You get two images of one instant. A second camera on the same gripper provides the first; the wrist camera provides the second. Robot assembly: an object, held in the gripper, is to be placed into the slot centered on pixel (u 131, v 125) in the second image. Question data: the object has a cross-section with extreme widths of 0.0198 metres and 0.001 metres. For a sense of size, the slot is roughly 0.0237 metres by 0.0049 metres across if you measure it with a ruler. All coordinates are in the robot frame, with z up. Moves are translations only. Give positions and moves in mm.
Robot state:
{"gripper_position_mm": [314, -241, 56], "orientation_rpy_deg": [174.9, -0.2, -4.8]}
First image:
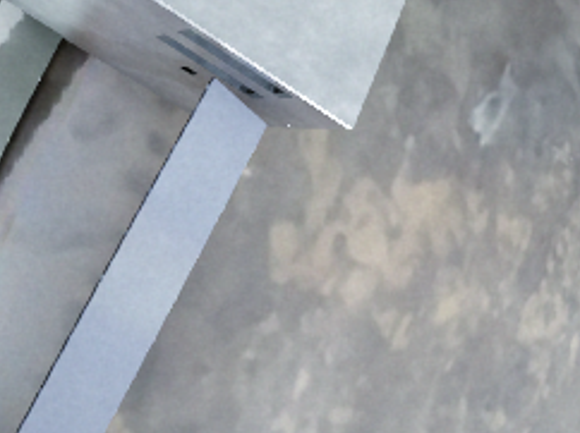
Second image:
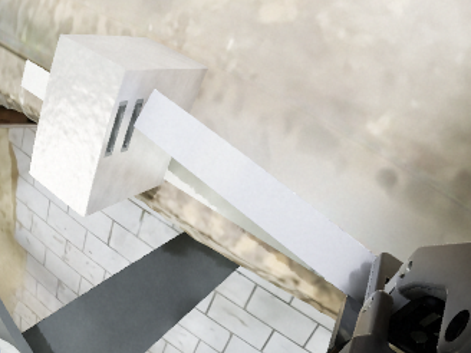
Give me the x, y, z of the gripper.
[314, -241, 56]
